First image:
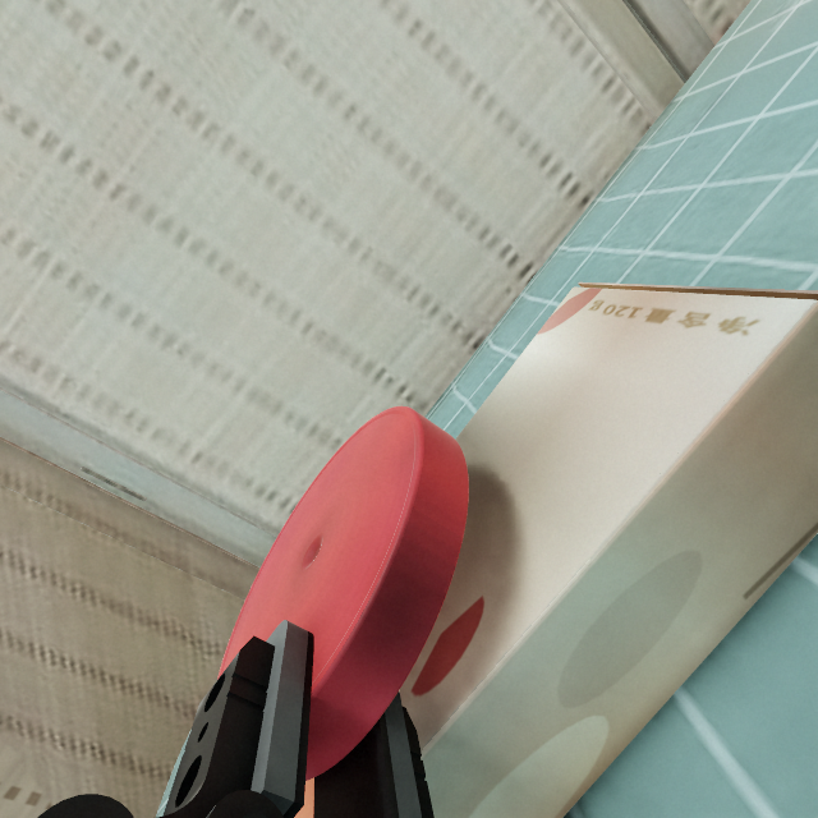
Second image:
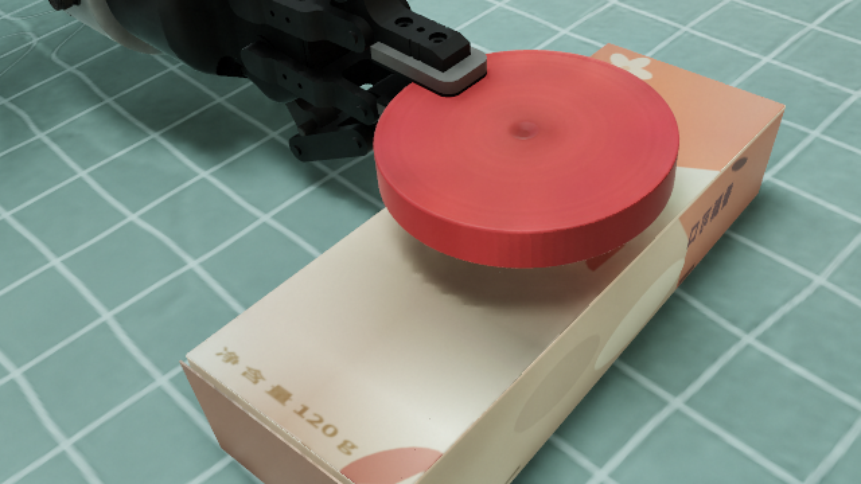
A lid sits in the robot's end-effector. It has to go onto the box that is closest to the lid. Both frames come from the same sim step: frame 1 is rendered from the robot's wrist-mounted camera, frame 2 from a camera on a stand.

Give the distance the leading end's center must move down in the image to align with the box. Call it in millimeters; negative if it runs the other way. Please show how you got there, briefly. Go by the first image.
Leading end at (355, 575), box at (415, 585)
Gap along the axis ≈ 18.9 mm
Pushed straight on, it lands at (407, 602)
Its miss has a component of 18.9 px down in the image
Scale that way ≈ 3.52 px/mm
Offset = 18.9 / 3.52 = 5.4 mm
=> -5.4
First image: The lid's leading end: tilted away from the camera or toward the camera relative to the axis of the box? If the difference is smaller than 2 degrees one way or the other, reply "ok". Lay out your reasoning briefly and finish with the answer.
Leading end at (355, 575)
10 mm back along its center line: (326, 559)
If it were straight, that would be at (326, 559)
The difference has a component of 0.3 px away from the camera
At about 1.22 px/mm, that's 0.3 / 1.22 = 0.2 mm
Its tail end leans asin(0.2 / 10) = 1° that way, so its leading end points toward the camera
=> ok
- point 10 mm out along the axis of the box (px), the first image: (389, 570)
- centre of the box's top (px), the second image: (521, 219)
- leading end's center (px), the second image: (524, 166)
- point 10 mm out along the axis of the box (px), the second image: (520, 197)
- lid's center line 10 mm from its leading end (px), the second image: (523, 142)
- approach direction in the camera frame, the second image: [0.10, 0.73, 0.67]
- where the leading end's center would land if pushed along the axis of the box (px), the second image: (525, 209)
